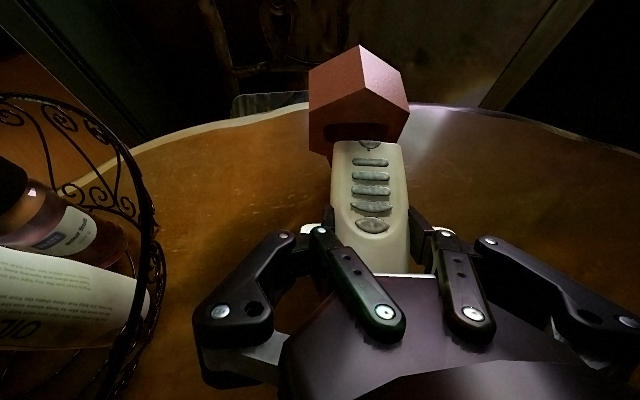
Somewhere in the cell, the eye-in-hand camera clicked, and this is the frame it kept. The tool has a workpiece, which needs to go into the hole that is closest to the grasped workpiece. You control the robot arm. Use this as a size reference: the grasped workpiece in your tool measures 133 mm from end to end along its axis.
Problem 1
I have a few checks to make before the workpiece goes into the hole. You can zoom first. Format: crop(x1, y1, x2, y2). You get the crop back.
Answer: crop(230, 70, 490, 330)
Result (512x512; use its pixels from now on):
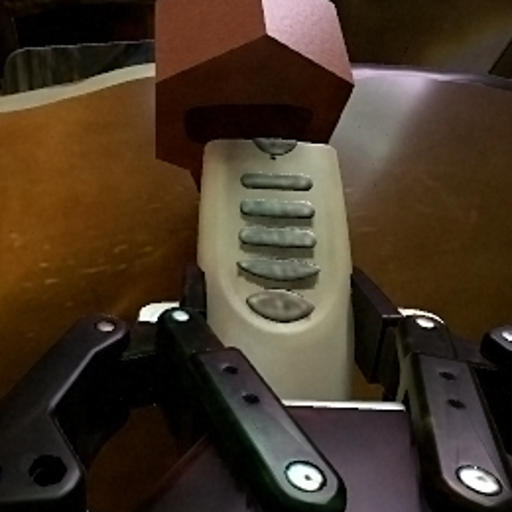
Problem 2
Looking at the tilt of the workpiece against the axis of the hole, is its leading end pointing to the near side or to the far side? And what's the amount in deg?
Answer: 4° to the near side
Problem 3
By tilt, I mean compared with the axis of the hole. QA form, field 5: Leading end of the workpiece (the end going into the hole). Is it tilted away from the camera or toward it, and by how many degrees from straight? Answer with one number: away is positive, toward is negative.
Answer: -4°
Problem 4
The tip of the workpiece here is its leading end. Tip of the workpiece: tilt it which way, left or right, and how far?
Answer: 5° to the left
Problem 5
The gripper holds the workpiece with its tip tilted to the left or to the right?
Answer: The tip is tilted to the right.
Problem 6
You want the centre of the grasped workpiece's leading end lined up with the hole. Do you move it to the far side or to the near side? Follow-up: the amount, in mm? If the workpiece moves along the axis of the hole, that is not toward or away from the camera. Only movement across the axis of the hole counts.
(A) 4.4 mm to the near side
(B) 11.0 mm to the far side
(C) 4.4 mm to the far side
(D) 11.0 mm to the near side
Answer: C
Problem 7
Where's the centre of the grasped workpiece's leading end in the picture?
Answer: [267, 154]
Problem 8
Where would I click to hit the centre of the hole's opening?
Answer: [246, 126]
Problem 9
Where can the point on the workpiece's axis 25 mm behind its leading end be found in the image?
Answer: [269, 213]
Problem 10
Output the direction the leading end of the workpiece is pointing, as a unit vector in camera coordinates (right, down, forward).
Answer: [0.04, -0.92, 0.39]
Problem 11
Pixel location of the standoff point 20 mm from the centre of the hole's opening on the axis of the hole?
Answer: [251, 165]
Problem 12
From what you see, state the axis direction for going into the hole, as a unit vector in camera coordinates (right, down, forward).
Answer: [-0.02, -0.89, 0.46]
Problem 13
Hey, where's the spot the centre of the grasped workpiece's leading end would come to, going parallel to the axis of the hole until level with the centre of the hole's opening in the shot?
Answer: [262, 115]
